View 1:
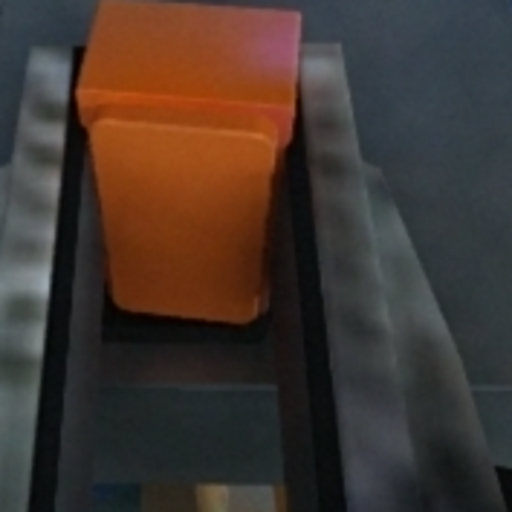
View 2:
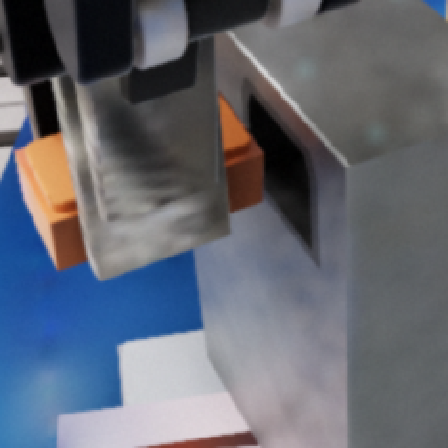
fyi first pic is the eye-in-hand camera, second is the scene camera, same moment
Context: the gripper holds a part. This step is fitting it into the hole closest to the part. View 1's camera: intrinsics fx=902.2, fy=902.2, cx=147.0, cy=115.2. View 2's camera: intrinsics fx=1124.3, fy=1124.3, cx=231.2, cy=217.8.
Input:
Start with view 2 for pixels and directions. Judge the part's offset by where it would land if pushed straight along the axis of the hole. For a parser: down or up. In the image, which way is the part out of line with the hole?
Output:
up
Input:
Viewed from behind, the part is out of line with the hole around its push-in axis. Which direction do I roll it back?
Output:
Counterclockwise
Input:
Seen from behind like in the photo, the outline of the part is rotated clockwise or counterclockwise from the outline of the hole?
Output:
clockwise
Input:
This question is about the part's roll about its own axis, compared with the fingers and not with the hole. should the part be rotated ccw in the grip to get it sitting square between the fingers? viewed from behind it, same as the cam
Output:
yes
